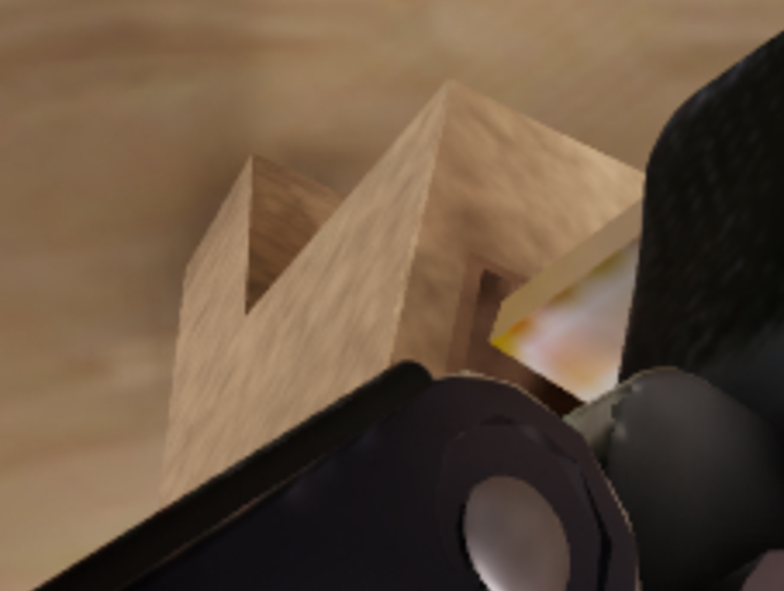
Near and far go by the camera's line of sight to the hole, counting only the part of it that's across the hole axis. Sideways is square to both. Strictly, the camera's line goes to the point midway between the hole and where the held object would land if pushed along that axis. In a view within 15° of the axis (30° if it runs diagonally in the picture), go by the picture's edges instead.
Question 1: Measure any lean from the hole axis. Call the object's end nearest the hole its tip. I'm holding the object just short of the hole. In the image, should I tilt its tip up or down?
Down

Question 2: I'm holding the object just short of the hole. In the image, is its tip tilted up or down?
Up

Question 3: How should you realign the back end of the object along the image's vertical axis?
Tilt it up

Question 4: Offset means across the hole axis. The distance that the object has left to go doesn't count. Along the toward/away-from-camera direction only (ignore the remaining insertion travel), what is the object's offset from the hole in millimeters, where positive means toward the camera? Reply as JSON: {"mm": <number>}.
{"mm": 4.5}

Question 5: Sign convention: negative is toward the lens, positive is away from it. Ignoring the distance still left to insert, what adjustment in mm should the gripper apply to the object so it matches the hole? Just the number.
4.5

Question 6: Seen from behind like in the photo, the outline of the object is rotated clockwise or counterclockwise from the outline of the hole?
clockwise

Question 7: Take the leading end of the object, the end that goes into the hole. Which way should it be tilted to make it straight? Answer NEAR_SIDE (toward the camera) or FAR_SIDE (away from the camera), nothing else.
FAR_SIDE
